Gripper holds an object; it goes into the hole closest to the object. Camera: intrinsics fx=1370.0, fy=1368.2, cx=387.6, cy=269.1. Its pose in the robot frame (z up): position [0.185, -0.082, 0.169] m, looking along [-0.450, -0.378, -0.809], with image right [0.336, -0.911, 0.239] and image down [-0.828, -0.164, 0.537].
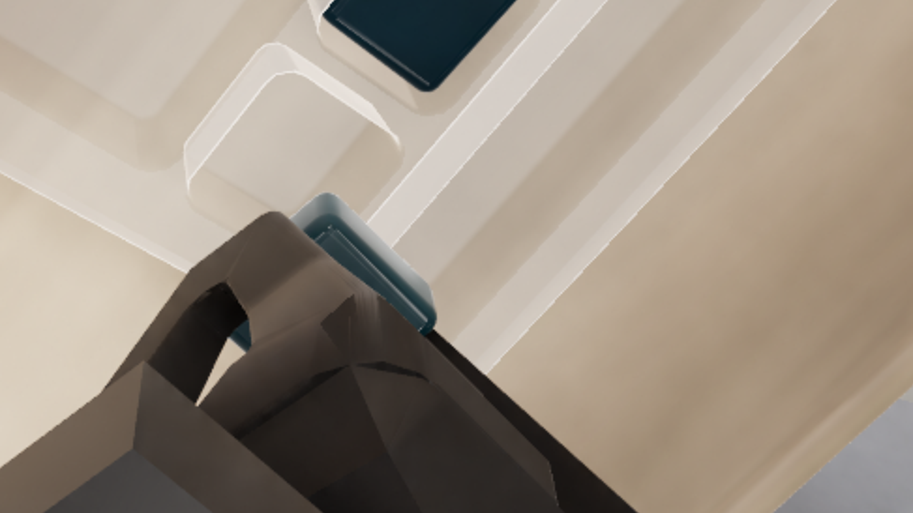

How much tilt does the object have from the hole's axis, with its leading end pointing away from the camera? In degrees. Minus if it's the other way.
9
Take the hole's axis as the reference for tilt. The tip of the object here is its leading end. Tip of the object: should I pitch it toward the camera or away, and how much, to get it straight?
Toward, 9°
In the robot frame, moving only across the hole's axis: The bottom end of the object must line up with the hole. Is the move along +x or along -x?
+x
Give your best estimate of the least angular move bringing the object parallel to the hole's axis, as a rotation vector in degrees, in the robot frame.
[11, -3, 0]
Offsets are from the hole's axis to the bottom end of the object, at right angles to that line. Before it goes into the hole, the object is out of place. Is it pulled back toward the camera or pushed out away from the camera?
Pushed out
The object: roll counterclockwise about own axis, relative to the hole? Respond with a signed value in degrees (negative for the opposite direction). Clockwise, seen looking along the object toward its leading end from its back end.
-9
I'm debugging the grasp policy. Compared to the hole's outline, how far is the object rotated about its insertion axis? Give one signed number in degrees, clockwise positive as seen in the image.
9°
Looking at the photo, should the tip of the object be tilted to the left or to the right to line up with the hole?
To the left.
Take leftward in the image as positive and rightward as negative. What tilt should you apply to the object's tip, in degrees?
8°
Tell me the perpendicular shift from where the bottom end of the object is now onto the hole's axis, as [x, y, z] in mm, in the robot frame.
[6.8, 2.6, 0.0]
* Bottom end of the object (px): [323, 285]
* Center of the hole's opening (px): [296, 173]
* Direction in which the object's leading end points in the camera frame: [-0.07, -0.45, 0.89]
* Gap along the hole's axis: 16.2 mm
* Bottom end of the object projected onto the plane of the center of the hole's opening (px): [299, 220]
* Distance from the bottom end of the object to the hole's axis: 7.2 mm
